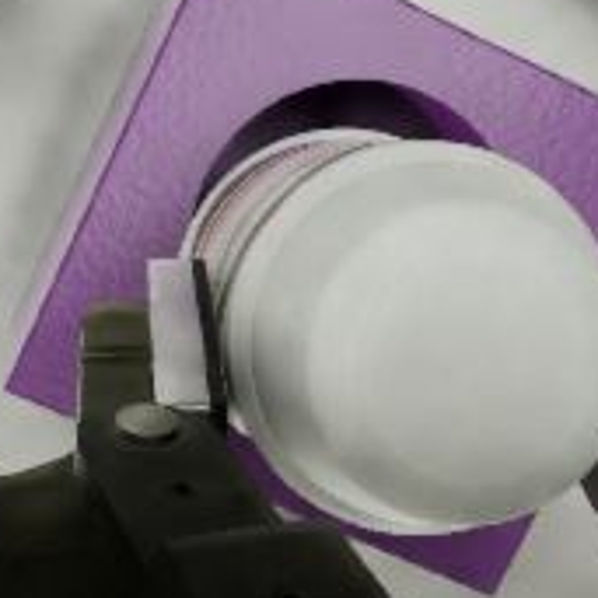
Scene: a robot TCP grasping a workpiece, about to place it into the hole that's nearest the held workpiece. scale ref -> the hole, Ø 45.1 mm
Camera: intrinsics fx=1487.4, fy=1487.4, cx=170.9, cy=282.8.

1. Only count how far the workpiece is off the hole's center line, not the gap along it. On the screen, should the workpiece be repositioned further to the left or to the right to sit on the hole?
It should be repositioned further to the right.
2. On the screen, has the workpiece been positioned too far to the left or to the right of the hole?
It has been positioned too far to the left.
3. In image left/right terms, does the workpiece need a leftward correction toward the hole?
No
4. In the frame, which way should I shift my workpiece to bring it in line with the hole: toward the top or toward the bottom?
top
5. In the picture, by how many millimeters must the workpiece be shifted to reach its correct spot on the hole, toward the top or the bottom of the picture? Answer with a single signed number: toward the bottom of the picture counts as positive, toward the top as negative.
-5.5 mm
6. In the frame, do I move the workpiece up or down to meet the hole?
up
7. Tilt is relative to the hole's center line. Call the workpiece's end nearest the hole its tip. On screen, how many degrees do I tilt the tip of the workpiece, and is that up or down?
6.8°, up
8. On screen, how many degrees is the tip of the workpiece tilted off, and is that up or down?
6.8°, down
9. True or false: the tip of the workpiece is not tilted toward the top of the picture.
True
